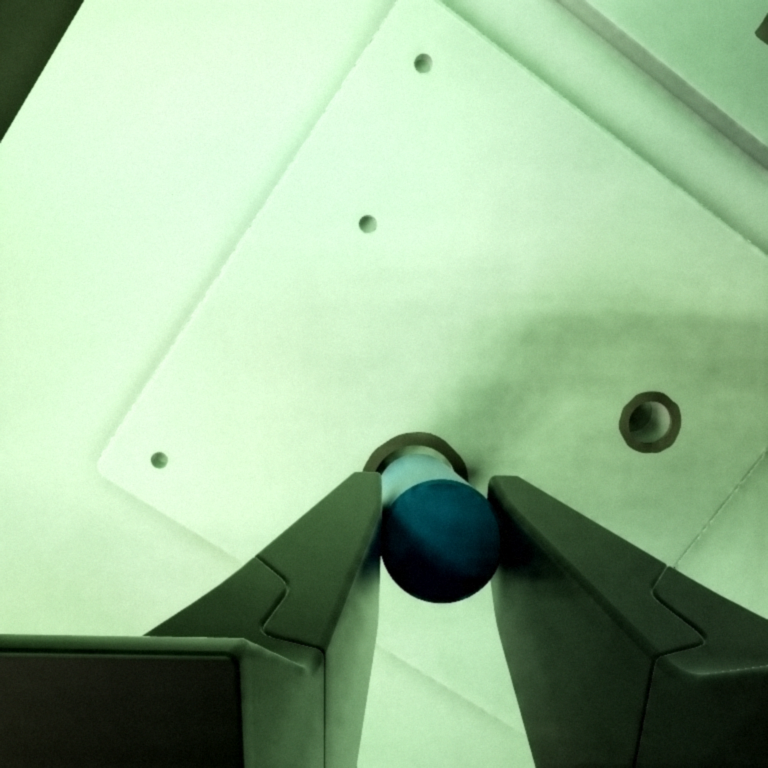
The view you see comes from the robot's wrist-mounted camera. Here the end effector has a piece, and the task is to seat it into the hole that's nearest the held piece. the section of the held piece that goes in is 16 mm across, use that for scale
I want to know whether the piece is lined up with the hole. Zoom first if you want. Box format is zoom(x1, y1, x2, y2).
zoom(240, 390, 610, 760)
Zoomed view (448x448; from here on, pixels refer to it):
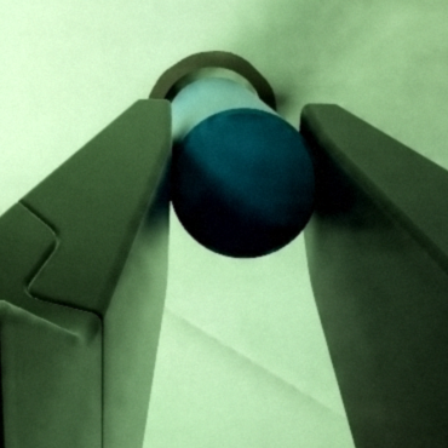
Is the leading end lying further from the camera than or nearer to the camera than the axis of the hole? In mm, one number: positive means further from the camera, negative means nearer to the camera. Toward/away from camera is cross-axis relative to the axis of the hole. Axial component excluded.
0.2
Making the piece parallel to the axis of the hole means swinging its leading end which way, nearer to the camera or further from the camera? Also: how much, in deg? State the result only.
Nearer, 13°
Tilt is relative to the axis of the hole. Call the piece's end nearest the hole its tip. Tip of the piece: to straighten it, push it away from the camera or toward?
Toward
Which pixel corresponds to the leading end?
(215, 126)
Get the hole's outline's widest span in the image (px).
103 px
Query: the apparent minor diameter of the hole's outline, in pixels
97 px
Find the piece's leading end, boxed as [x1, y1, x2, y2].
[165, 76, 264, 175]
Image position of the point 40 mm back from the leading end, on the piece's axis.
(236, 167)
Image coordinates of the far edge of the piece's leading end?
(228, 174)
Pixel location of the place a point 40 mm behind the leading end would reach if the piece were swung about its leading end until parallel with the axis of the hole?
(245, 240)
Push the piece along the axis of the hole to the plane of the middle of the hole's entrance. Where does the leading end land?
(212, 117)
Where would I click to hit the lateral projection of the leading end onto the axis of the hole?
(213, 125)
